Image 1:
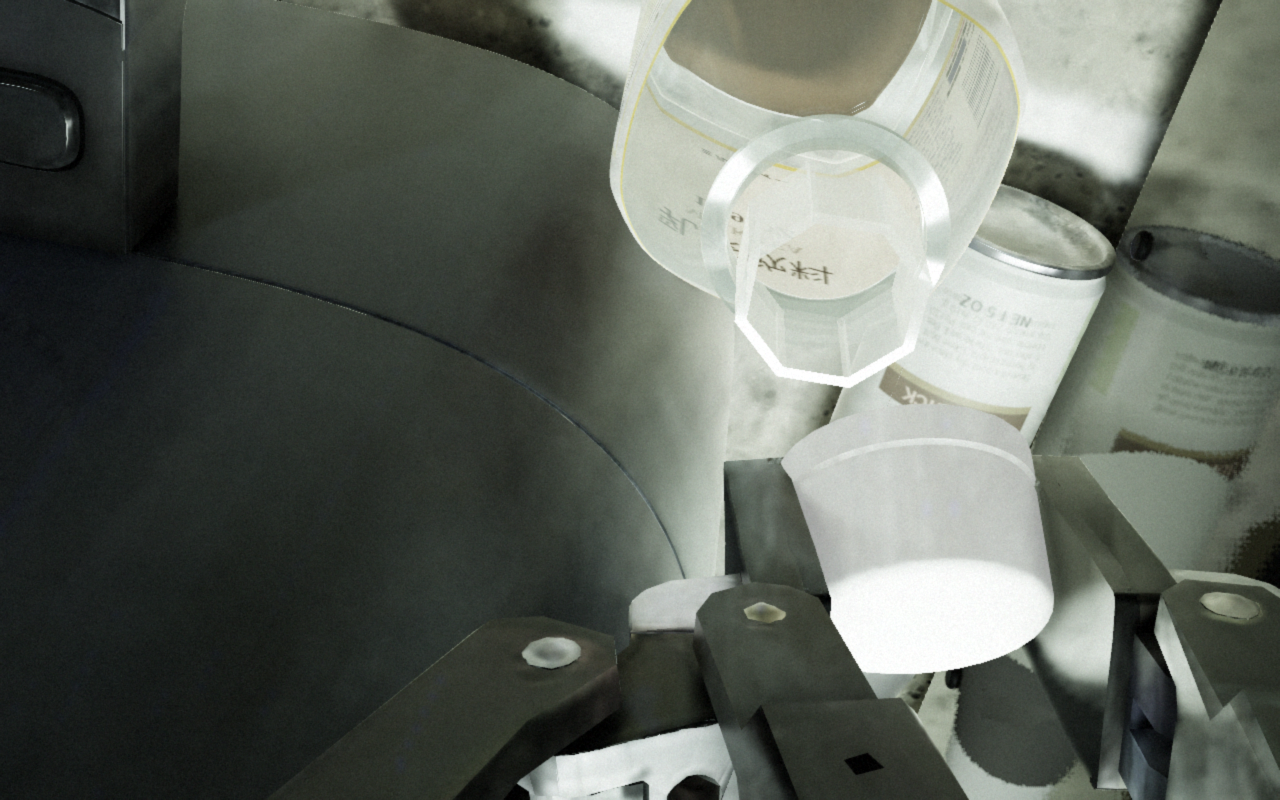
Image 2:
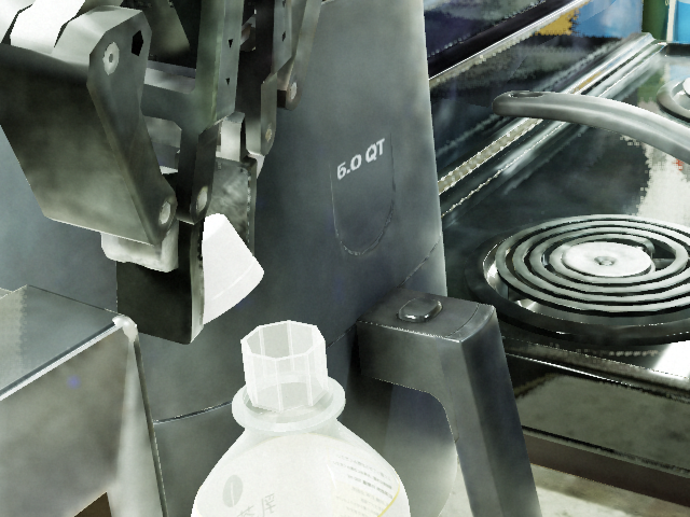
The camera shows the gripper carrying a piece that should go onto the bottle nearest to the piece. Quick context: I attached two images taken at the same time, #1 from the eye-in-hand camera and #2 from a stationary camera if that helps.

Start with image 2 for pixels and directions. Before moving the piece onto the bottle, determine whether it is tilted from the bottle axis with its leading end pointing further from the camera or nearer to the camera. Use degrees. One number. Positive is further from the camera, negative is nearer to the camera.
-9

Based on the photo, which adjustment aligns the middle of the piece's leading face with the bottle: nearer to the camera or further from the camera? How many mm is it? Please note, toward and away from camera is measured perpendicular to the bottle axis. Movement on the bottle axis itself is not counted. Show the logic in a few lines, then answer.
Image 2: leading end at (219, 300), bottle at (282, 339)
Image 1: leading end at (902, 470), bottle at (832, 303)
Let g be the gap along the axis, d the offset away from image 2's camera, and s the offset to the right in image 2
s ≈ -16.1 mm
In image 2 it looks 12.7 mm out along the axis: 0.88 g + 0.47 d + 0.01 s = 12.7
In image 1 it looks 5.9 mm across the axis (right is positive): -0.95 d - 0.31 s = 5.9
Solving: g = 15.1 mm, d = -1.0 mm
=> Further, 1.0 mm

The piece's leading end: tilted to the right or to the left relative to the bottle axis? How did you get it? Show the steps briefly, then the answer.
Leading end at (219, 300)
10 mm back along its center line: (199, 270)
If it were straight, that would be at (215, 267)
The difference has a component of 16.4 px to the left
At about 3.7 px/mm, that's 16.4 / 3.7 = 4.4 mm
Its back end leans asin(4.4 / 10) = 26° that way, so its leading end points to the right
=> Right

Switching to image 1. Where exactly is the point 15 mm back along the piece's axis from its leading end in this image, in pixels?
(917, 588)

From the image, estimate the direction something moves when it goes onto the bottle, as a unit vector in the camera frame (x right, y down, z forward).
[0.07, -0.49, 0.87]

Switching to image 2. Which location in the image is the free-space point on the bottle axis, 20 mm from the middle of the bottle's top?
(275, 276)

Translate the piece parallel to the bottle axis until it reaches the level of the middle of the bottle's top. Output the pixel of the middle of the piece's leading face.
(225, 348)

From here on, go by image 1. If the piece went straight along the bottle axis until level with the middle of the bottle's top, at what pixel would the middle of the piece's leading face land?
(891, 405)
